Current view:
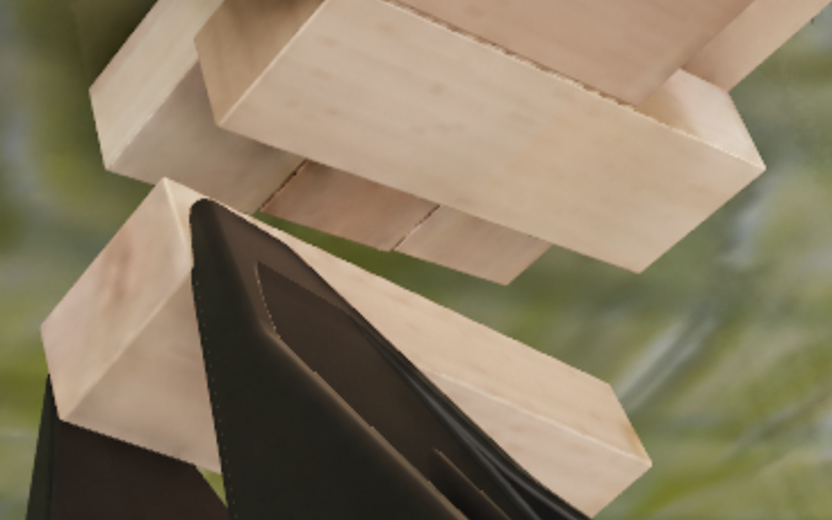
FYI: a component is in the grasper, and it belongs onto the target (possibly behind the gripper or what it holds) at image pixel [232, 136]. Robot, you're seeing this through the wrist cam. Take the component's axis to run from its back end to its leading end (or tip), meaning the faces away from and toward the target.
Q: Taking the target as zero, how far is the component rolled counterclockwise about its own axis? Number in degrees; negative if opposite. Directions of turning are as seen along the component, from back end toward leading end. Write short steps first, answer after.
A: Across its leading end, its midline runs from (288, 420) to (413, 291)
Matched to the target, that would run from (294, 421) to (407, 288)
So it's rolled about 4° clockwise
So: -4

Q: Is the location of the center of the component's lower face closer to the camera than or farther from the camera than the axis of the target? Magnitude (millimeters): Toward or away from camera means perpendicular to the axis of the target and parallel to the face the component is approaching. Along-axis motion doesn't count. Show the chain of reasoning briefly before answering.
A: Leading end at (349, 357), target at (232, 136)
Gap along the axis ≈ 32.8 mm
Pushed straight on, it lands at (291, 158)
Its miss has a component of 37.0 px farther from the camera
Scale that way ≈ 5.03 px/mm
Offset = 37.0 / 5.03 = 7.4 mm
So: Farther, 7.4 mm

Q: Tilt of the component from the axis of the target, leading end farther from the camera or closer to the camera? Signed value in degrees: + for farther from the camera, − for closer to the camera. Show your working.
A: If it were straight, the component would be seen about 57° from end-on
It's seen about 48° from end-on
Its back end leans 57 - 48 = 9° closer to the camera, so its leading end points farther from the camera
So: 9
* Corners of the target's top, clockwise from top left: (209, 40), (363, 101), (251, 219), (100, 171)
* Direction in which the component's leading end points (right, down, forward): [-0.26, -0.70, 0.66]
